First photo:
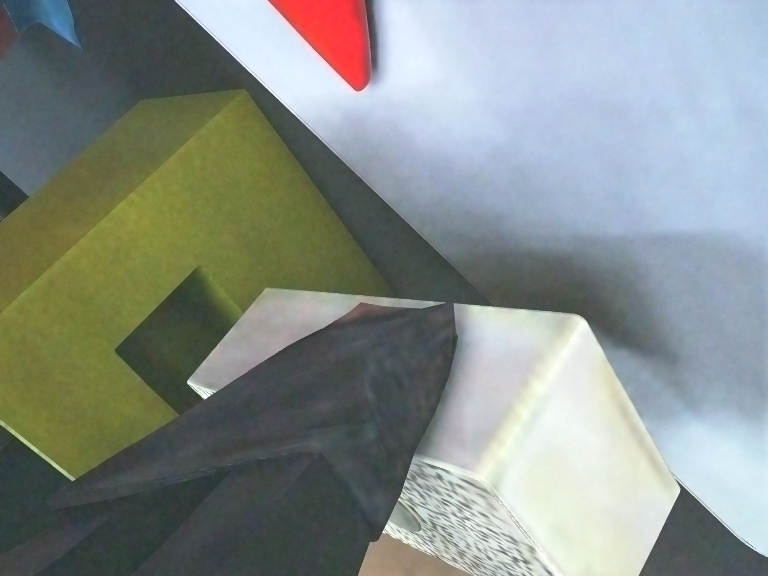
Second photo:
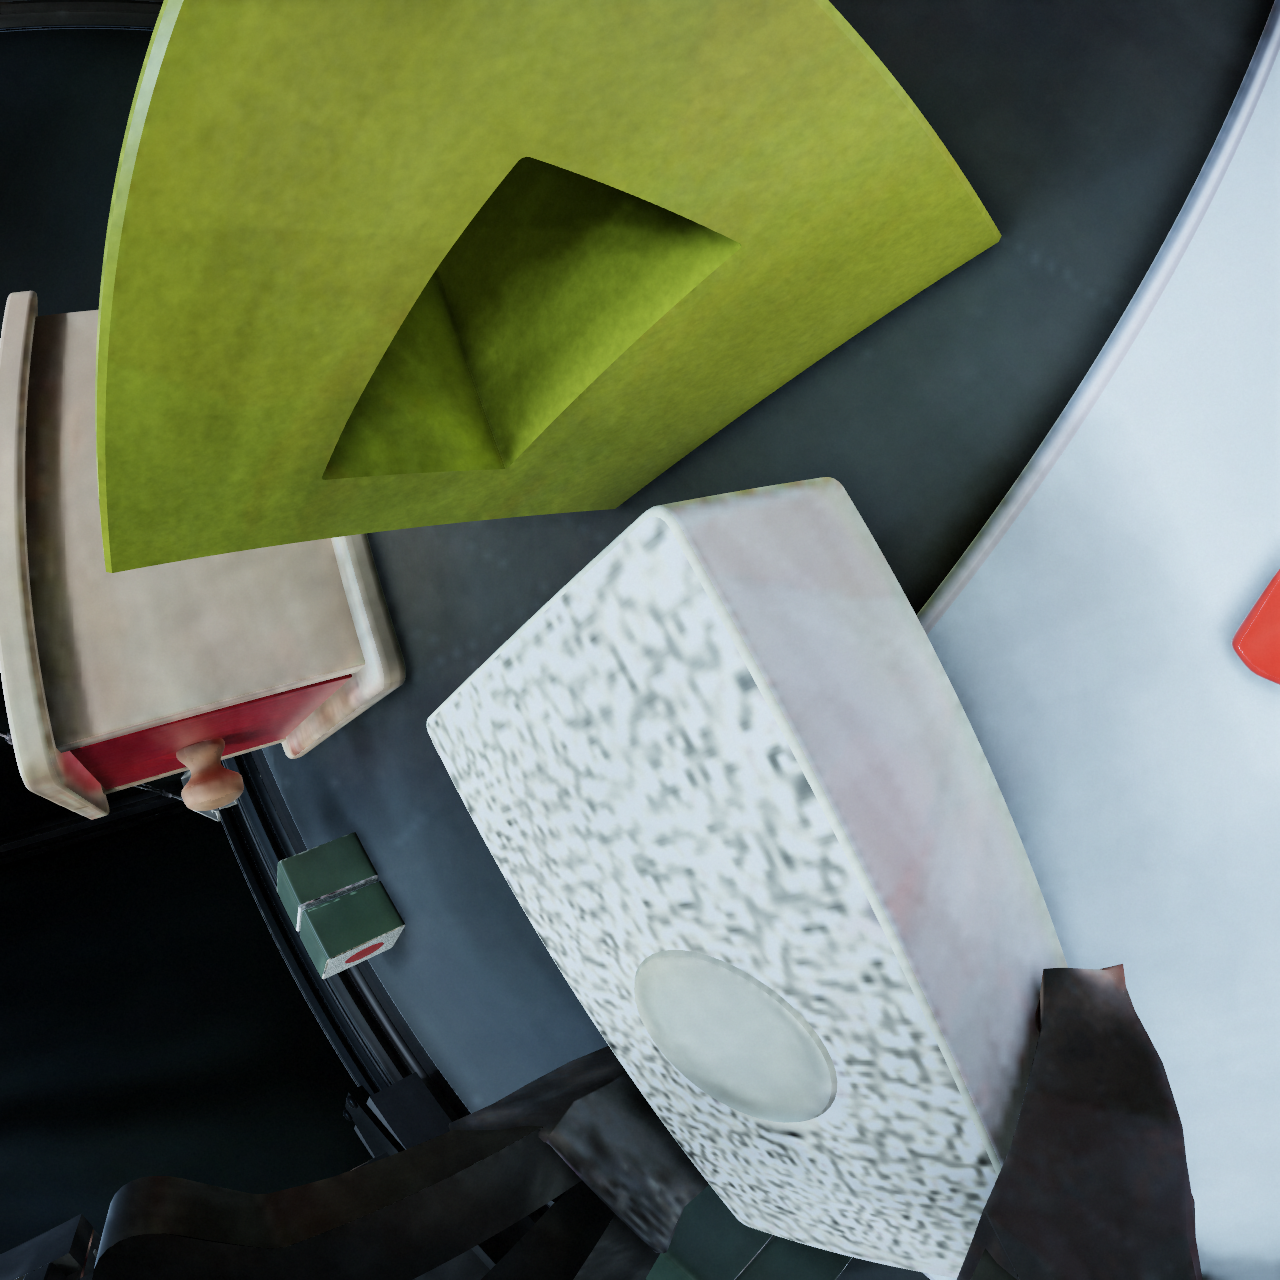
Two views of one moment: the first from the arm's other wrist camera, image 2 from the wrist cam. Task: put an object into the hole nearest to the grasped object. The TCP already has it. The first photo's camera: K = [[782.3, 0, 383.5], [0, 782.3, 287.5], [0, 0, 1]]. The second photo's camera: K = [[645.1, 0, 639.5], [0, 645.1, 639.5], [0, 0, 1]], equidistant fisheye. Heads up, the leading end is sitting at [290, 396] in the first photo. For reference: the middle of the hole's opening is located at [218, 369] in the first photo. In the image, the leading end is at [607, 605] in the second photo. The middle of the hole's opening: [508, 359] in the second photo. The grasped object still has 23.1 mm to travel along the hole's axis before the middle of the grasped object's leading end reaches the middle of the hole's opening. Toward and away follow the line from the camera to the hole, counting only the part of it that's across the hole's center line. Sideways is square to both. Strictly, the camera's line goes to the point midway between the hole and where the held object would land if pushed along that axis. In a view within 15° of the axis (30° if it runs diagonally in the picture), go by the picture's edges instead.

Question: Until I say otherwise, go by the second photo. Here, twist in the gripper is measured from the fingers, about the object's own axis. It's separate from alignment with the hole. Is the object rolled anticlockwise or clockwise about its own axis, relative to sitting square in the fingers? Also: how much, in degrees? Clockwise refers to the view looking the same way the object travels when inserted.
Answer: 0.4° anticlockwise

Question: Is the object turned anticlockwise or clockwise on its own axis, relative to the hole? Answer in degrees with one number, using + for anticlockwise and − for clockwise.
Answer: 1.1

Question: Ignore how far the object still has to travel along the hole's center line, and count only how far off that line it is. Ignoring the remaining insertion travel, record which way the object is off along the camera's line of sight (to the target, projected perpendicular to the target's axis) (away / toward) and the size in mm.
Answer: Away, 3.6 mm

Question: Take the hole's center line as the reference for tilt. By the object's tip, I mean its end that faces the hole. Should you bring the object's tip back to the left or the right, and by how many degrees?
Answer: The right, 6.9°

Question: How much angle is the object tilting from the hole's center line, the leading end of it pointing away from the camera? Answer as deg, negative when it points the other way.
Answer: 0.4

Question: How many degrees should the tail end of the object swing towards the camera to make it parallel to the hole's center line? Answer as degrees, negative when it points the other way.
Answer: -0.4

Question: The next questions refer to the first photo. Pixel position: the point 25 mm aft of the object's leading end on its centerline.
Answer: [368, 418]

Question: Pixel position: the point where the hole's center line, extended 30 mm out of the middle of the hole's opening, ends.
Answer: [292, 409]

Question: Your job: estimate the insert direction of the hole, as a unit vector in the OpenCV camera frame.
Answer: [-0.60, -0.15, 0.78]

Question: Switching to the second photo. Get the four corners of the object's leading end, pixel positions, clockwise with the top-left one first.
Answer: [420, 722], [658, 495], [834, 468], [585, 654]

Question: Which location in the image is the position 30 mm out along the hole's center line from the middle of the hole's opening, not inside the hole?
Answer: [637, 681]

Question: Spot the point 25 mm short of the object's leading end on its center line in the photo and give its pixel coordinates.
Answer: [754, 868]

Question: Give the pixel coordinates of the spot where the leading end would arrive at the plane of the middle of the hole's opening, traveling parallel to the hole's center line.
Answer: [516, 377]

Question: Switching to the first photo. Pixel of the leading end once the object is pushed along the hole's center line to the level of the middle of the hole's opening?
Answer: [233, 368]
